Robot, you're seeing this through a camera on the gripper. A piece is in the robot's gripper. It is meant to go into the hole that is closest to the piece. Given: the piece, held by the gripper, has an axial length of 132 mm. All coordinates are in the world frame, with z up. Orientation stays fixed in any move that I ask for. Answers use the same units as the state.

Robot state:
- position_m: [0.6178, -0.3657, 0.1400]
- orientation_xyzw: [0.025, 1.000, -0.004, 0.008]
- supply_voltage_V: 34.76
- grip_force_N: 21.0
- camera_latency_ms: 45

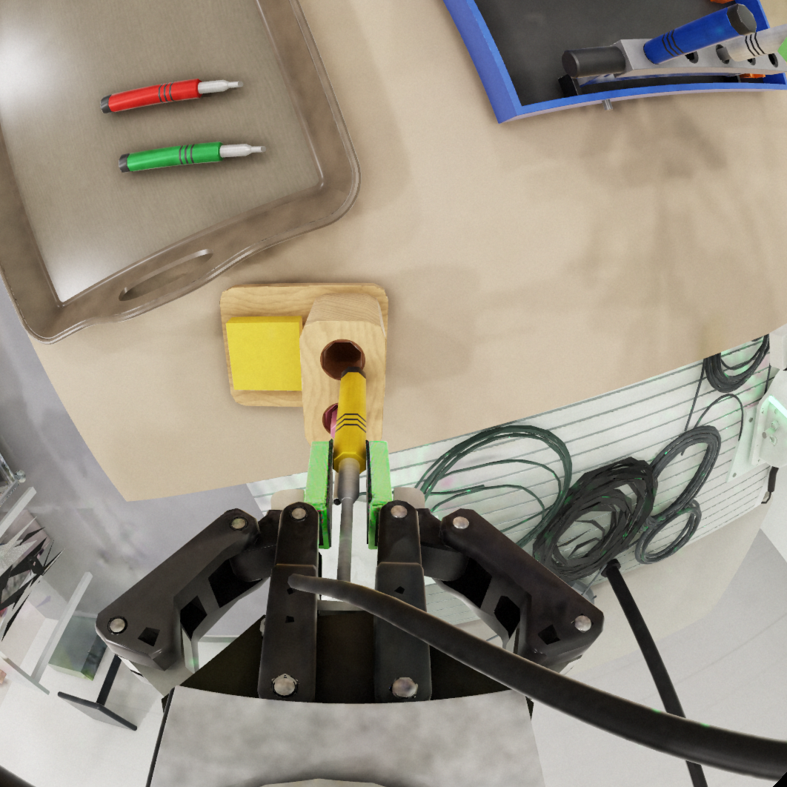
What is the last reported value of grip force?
21.0 N
